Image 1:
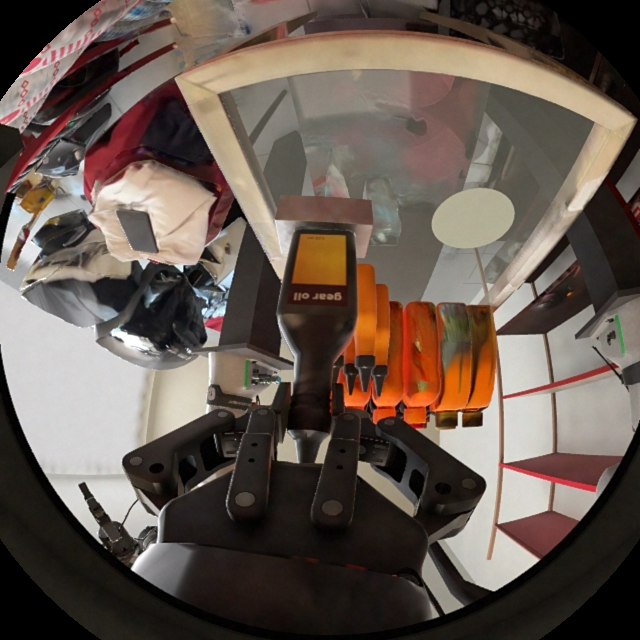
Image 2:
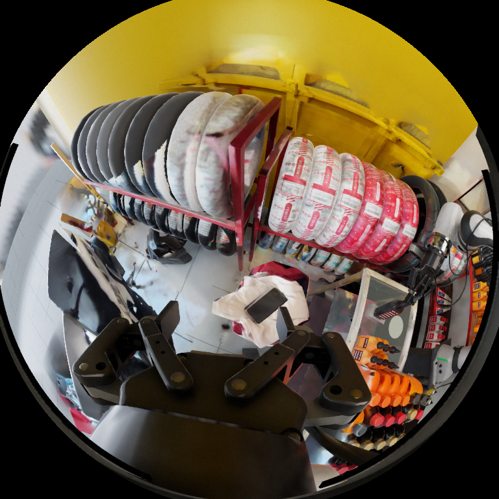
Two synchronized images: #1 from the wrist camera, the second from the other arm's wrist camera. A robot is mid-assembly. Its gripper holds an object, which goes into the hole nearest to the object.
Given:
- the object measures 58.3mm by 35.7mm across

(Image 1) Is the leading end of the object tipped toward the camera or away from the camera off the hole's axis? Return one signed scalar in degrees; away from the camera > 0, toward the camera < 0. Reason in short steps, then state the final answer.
Leading end at [323, 242]
50 mm back along its center line: [320, 280]
If it were straight, that would be at [320, 288]
The difference has a component of 6.5 px toward the camera
At about 0.59 px/mm, that's 6.5 / 0.59 = 11.0 mm
Its back end leans asin(11.0 / 50) = 13° that way, so its leading end points away from the camera
Final answer: 13

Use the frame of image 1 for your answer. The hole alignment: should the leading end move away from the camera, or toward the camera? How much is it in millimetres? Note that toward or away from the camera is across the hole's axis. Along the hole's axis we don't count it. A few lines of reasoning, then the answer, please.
Image 1: leading end at [323, 242], hole at [323, 239]
Image 2: leading end at [379, 313], hole at [379, 314]
Let g be the gap along the axis, d the offset away from image 1's camera, and s the offset to the right in image 1
s ≈ 0.2 mm
In image 1 it looks 2.6 mm out along the axis: 0.78 g + 0.63 d = 2.6
In image 2 it looks -0.1 mm across the axis (down is positive): 0.89 d + 0.46 s = -0.1
Solving: g = 3.5 mm, d = -0.2 mm
Final answer: away, 0.2 mm

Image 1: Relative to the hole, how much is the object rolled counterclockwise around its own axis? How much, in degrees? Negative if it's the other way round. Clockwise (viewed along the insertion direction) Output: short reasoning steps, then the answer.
Across its leading end, its midline runs from [294, 241] to [353, 243]
Matched to the hole, that would run from [294, 241] to [352, 244]
So it's rolled about 2° counterclockwise
Final answer: 2
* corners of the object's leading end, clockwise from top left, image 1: [293, 228], [354, 229], [351, 256], [295, 254]
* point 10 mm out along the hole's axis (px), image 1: [323, 247]
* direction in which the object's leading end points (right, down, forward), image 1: [0.06, -0.82, 0.57]
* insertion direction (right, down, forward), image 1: [0.06, -0.93, 0.37]
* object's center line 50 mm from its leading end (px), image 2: [389, 310]
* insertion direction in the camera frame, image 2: [-0.03, 0.34, 0.94]
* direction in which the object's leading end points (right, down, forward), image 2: [-0.14, 0.51, 0.85]
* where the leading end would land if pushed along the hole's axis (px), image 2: [379, 314]
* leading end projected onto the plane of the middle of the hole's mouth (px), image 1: [323, 239]

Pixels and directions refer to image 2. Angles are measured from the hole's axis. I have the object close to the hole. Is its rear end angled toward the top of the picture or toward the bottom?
Top

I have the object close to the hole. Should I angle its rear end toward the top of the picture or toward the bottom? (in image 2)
Bottom

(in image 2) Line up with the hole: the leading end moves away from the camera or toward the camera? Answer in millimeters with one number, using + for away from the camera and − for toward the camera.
-0.3
